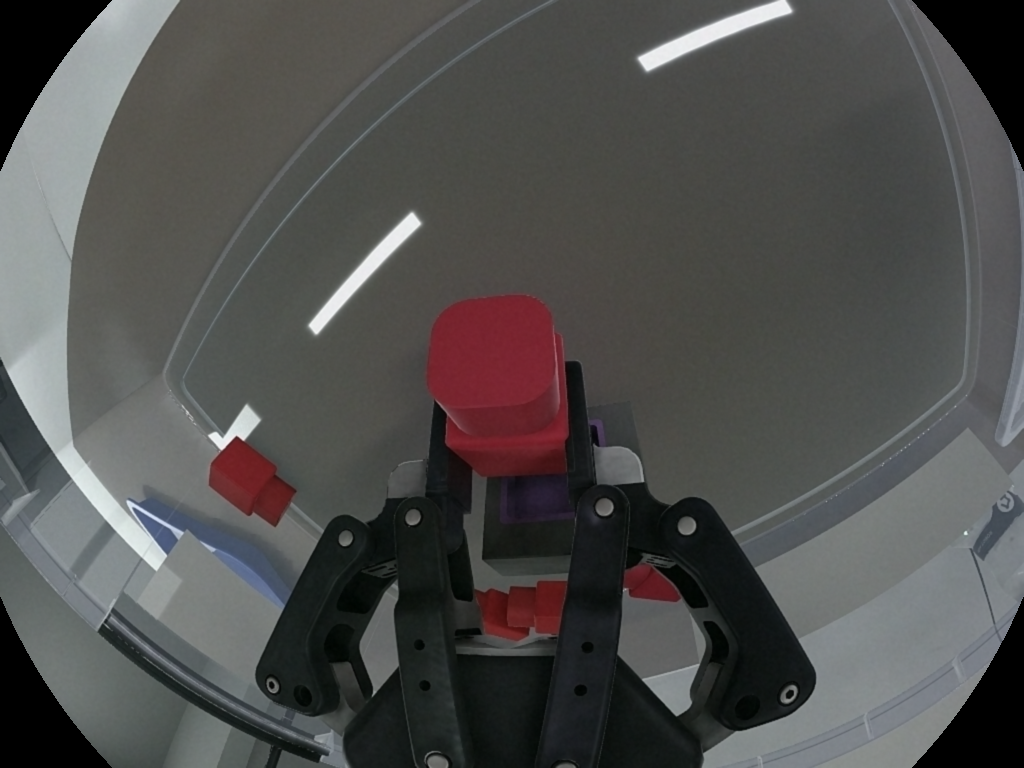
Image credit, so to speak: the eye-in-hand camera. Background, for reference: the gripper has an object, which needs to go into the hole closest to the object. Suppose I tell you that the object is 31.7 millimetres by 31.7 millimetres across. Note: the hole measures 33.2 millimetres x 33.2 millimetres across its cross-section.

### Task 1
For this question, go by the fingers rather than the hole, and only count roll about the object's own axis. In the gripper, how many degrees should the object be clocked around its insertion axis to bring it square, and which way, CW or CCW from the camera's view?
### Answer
2° CCW
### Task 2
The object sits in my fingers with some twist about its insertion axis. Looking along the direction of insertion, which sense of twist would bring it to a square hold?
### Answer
Counterclockwise
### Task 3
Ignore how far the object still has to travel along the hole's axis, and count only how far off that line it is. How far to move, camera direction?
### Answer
13.9 mm toward the camera.
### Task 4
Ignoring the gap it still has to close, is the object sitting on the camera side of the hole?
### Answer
No
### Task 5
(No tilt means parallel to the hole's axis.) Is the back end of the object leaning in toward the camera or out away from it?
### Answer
toward
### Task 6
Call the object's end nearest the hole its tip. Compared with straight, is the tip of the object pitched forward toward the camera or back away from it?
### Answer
The tip is pitched back away from the camera.
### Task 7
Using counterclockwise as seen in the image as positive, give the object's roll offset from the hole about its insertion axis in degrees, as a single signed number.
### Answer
-2
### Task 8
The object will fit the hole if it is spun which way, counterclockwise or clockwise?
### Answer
counterclockwise
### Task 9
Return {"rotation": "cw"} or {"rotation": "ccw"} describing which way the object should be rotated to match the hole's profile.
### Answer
{"rotation": "ccw"}
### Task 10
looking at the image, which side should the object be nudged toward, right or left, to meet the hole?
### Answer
right
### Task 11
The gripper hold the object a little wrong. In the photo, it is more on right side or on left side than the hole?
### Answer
Left side
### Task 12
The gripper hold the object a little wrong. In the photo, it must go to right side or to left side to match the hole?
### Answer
Right side
